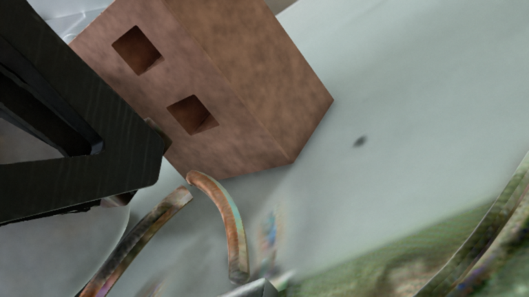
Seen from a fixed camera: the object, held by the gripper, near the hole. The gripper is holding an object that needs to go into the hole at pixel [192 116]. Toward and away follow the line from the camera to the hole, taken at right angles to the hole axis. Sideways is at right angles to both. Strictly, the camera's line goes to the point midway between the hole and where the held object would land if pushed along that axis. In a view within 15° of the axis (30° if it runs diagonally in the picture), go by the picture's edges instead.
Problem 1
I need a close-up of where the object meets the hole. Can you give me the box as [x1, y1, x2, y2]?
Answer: [80, 0, 260, 180]
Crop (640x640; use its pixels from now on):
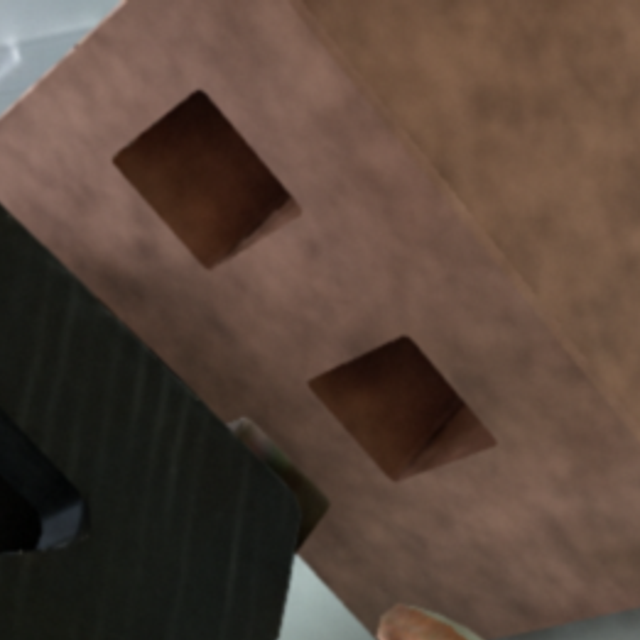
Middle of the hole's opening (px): [399, 412]
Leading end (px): [248, 472]
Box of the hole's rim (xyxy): [304, 333, 500, 483]
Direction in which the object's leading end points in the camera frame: [0.43, -0.72, 0.55]
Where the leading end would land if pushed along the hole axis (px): [380, 334]
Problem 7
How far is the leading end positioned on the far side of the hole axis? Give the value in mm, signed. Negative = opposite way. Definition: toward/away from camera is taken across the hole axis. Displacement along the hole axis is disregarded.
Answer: -6.3
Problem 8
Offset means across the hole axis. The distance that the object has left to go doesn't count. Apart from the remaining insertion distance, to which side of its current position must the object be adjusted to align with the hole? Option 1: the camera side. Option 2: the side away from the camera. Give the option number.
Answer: 2
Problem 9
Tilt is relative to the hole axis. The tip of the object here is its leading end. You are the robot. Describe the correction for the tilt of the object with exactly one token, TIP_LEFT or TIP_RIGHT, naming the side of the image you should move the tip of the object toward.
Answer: TIP_RIGHT
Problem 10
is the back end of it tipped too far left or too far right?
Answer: right
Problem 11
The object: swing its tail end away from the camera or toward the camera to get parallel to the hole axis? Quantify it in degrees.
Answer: 1° toward
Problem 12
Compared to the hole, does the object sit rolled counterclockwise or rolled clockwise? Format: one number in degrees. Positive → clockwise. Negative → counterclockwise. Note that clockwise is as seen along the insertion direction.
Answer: +3
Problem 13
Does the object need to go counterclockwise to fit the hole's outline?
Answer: Yes
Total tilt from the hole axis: 4°
